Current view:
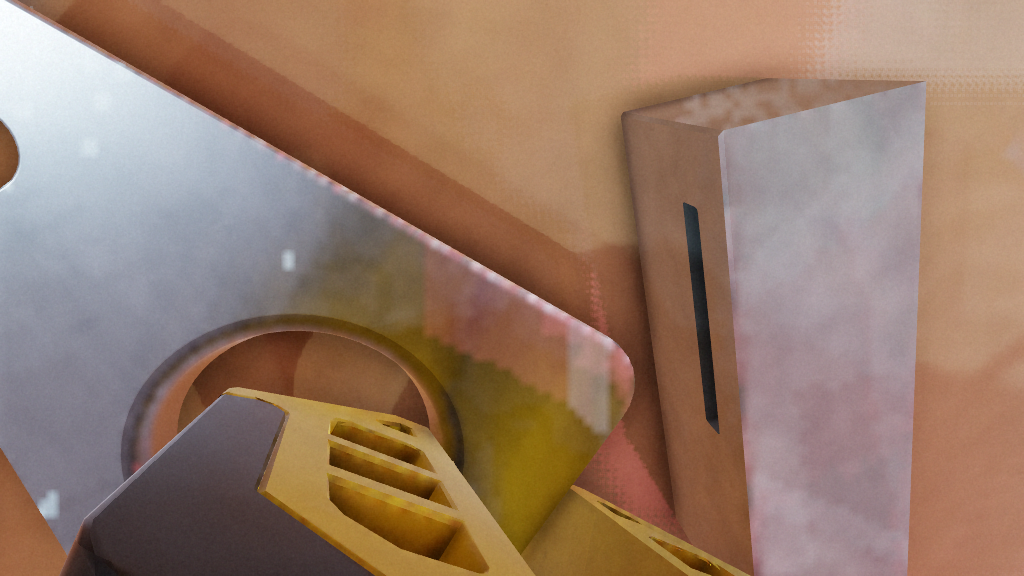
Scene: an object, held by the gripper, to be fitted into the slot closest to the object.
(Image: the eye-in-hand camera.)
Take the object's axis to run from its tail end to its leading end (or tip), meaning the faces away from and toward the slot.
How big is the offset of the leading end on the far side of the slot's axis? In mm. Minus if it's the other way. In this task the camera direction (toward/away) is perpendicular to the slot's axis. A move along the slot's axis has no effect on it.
1

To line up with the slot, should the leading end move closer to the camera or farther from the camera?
Closer
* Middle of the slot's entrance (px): [702, 324]
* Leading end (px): [632, 372]
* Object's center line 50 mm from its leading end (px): [284, 467]
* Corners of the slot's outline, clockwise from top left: [682, 201], [697, 208], [720, 436], [706, 420]
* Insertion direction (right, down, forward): [0.96, -0.25, 0.08]
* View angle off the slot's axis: 69.4 degrees

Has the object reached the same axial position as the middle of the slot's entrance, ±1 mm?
No
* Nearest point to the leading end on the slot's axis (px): [627, 344]
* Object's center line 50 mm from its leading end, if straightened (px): [283, 468]
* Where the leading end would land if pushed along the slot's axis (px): [707, 351]
